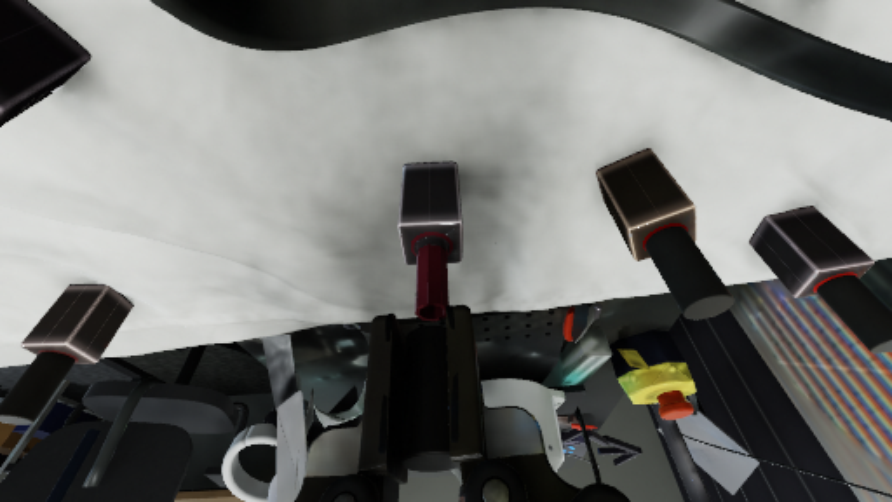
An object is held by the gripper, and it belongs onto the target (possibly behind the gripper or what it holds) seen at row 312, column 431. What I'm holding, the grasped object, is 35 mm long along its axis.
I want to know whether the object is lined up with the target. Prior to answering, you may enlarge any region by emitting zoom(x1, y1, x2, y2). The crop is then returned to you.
zoom(280, 202, 580, 502)
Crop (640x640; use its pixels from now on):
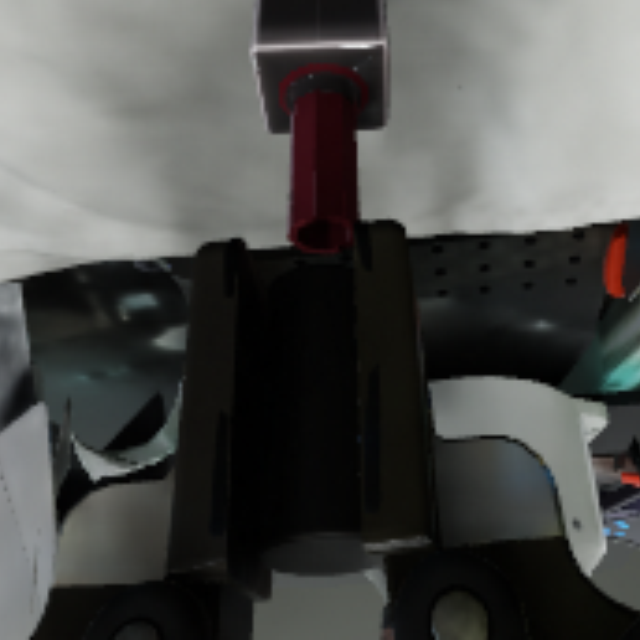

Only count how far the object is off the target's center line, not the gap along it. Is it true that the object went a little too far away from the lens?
No

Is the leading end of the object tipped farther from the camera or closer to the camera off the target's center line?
farther

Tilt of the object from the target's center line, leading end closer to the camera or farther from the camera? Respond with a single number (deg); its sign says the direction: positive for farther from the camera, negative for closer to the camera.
4

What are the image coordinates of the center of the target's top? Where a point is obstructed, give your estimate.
[323, 235]

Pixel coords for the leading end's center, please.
[322, 293]

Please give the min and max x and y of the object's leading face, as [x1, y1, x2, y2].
[266, 262, 379, 322]

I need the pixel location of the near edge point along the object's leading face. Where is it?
[322, 262]

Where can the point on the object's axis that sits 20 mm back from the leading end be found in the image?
[325, 429]

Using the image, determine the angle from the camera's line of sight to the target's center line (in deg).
58

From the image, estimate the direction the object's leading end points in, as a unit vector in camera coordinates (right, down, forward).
[-0.04, -0.70, 0.71]

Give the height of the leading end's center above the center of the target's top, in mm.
15.3

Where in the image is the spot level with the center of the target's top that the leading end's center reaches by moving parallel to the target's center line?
[321, 208]

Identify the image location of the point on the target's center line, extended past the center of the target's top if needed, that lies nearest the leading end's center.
[325, 319]

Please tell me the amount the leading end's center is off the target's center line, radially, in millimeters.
8.4
